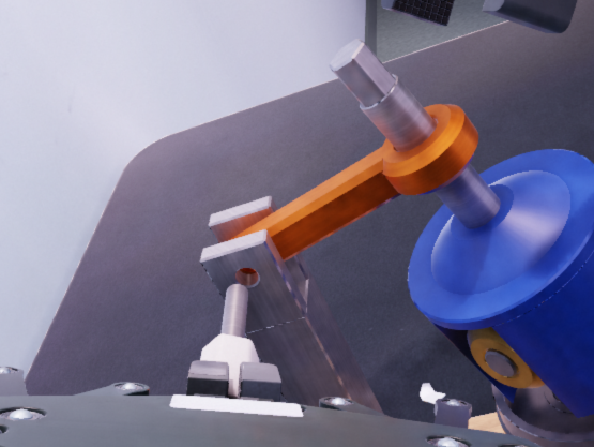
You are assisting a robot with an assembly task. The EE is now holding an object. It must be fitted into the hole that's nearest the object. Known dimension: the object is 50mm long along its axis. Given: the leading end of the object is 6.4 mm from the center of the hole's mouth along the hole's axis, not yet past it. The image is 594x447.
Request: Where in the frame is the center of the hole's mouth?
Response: [246, 277]
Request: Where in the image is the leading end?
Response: [237, 291]
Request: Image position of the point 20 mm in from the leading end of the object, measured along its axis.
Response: [232, 335]
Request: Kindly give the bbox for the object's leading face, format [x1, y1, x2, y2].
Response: [226, 282, 248, 300]
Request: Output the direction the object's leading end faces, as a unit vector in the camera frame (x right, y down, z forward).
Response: [-0.01, -0.50, 0.87]
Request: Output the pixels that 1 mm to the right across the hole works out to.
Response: 3.6
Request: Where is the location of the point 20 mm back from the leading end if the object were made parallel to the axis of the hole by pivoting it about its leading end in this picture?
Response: [228, 343]
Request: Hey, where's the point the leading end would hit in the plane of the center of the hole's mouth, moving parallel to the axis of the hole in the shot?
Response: [240, 276]
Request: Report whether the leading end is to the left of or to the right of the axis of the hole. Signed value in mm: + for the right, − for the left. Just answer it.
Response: -1.9
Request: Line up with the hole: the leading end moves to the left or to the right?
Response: Right
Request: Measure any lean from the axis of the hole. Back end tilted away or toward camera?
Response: toward
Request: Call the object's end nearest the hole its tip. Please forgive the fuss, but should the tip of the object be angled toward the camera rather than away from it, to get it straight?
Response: Yes
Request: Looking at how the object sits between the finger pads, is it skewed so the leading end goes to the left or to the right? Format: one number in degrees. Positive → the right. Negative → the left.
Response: 1.7
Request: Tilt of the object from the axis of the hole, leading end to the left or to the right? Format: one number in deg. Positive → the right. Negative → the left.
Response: -2.2
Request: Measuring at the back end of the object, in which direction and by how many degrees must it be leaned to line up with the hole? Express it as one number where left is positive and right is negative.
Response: +2.2°
